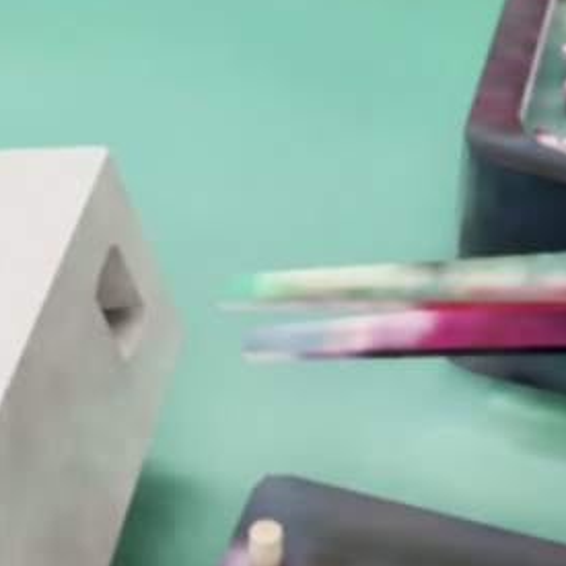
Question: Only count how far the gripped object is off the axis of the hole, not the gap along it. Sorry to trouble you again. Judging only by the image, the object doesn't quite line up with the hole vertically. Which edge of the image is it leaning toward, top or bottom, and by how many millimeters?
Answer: Bottom, 1.9 mm
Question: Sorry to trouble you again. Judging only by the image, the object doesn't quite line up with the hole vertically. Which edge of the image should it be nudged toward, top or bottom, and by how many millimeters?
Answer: Top, 1.9 mm
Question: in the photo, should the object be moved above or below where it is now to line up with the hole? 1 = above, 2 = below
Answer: 1
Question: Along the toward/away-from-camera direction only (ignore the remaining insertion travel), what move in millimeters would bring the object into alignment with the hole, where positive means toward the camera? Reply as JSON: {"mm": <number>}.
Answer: {"mm": -4.9}
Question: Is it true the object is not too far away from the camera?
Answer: Yes
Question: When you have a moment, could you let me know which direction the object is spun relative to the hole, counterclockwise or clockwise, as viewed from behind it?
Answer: Counterclockwise
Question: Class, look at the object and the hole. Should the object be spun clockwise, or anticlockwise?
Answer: clockwise
